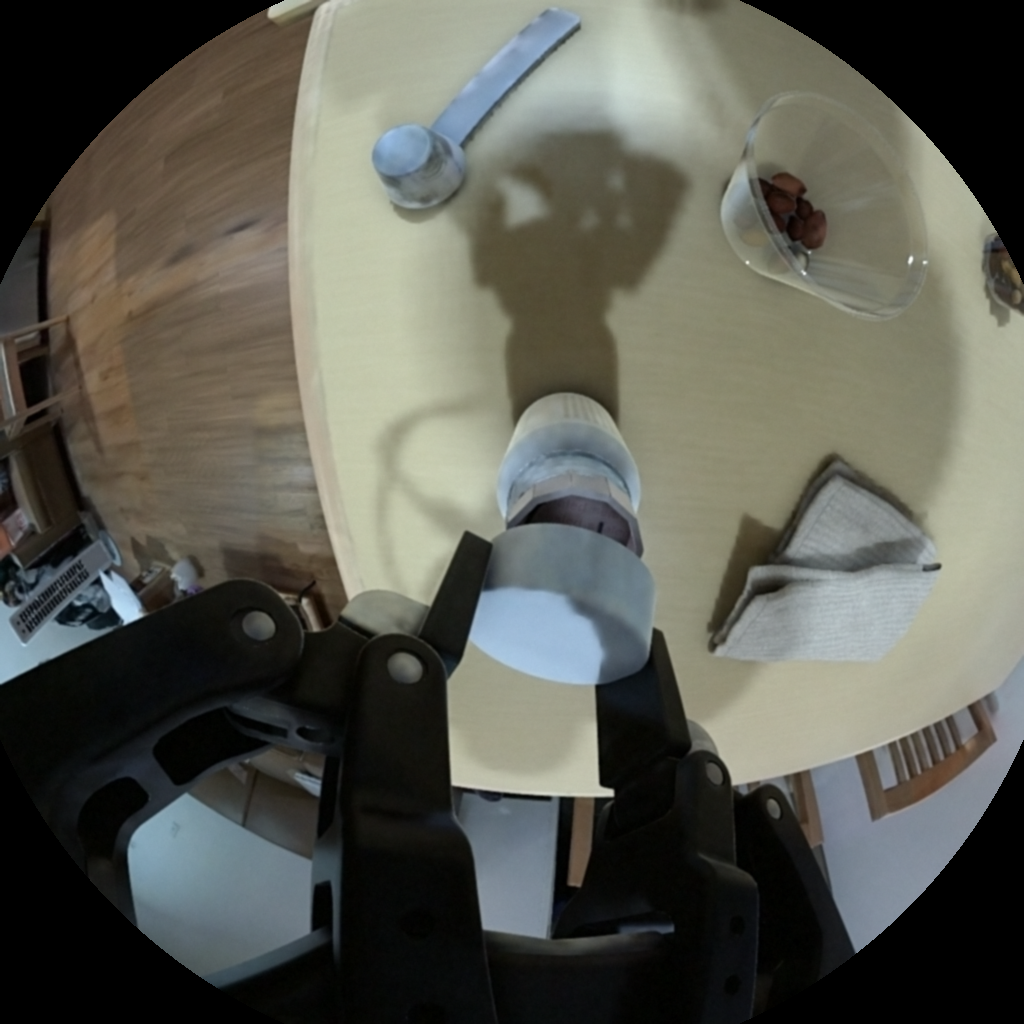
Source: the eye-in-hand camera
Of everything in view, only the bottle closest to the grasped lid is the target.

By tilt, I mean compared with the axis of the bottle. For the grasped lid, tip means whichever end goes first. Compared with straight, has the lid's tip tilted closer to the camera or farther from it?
Closer to the camera.
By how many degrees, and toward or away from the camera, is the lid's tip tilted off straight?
16 degrees, toward the camera.
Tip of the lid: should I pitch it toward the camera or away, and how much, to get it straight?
Away, 16°
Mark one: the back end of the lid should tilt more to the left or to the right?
right
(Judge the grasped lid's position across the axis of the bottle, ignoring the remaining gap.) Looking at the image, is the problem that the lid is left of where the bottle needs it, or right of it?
It's left of it.
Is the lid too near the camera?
No
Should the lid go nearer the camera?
Yes
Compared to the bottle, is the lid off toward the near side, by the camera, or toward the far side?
Toward the far side, 2.2 mm.
